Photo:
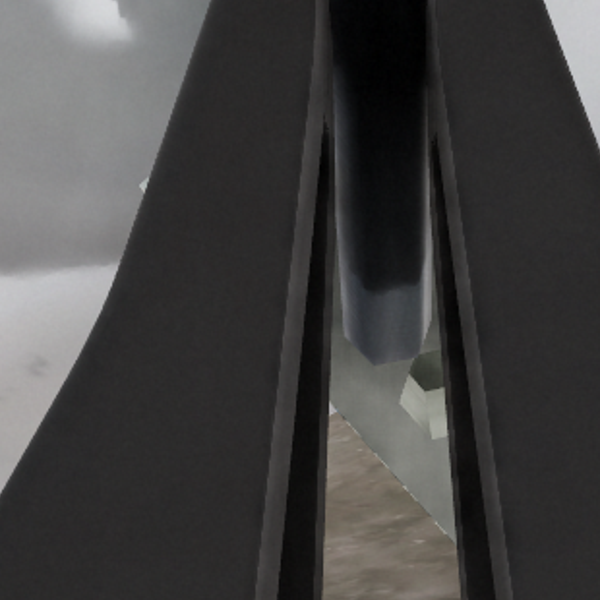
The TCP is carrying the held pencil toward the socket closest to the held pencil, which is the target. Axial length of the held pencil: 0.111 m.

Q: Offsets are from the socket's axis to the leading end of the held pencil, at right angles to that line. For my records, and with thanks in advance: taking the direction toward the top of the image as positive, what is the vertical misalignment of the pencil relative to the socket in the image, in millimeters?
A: +6 mm
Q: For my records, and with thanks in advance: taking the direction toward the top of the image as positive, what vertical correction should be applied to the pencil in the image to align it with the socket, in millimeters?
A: -6 mm
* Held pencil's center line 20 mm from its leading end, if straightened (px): (387, 359)
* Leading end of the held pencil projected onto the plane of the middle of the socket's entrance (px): (388, 321)
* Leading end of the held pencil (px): (388, 329)
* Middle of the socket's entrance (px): (447, 391)
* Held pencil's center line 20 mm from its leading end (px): (384, 191)
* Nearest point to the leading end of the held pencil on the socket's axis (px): (450, 402)
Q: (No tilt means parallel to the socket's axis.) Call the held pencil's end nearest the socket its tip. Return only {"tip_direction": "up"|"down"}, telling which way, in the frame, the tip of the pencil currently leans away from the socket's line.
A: {"tip_direction": "down"}
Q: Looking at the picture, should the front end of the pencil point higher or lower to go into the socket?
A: higher
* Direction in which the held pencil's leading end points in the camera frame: [0.02, 0.67, 0.74]
